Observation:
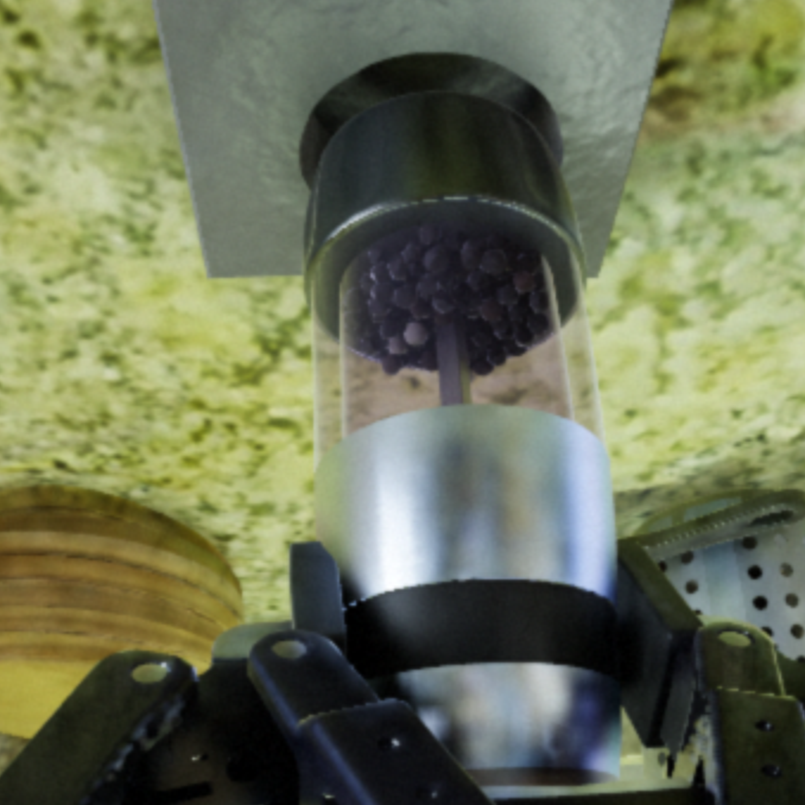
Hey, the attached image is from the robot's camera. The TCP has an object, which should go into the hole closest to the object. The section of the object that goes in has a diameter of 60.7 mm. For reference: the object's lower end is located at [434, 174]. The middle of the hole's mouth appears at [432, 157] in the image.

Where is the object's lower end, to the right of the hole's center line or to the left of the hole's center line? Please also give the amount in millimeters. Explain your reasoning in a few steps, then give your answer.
Leading end at [434, 174], hole at [432, 157]
Gap along the axis ≈ 3.1 mm
Pushed straight in, it lands at [433, 166]
Its miss has a component of 1.0 px right
Scale that way ≈ 4.28 px/mm
Offset = 1.0 / 4.28 = 0.2 mm
Answer: 0.2 mm right

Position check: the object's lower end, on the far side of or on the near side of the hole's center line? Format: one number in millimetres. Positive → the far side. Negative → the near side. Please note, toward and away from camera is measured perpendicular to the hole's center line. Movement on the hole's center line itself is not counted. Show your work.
Leading end at [434, 174], hole at [432, 157]
Gap along the axis ≈ 3.1 mm
Pushed straight in, it lands at [433, 166]
Its miss has a component of 8.3 px to the far side
Scale that way ≈ 3.12 px/mm
Offset = 8.3 / 3.12 = 2.7 mm
Answer: 2.7

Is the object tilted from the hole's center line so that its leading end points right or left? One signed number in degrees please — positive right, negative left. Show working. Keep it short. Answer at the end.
Leading end at [434, 174]
50 mm back along its center line: [451, 348]
If it were straight, that would be at [450, 342]
The difference has a component of 0.8 px right
At about 4.95 px/mm, that's 0.8 / 4.95 = 0.2 mm
Its back end leans asin(0.2 / 50) = 0° that way
Answer: 0

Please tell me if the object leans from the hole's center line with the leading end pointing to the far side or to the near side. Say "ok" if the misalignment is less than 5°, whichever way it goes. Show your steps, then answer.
Leading end at [434, 174]
50 mm back along its center line: [451, 348]
If it were straight, that would be at [450, 342]
The difference has a component of 5.5 px to the far side
At about 2.97 px/mm, that's 5.5 / 2.97 = 1.9 mm
Its back end leans asin(1.9 / 50) = 2° that way, so its leading end points to the near side
Answer: ok
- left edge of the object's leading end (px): [319, 186]
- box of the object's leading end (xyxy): [318, 86, 550, 249]
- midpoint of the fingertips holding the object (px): [462, 584]
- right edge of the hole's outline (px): [563, 149]
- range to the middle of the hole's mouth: 22.6 cm
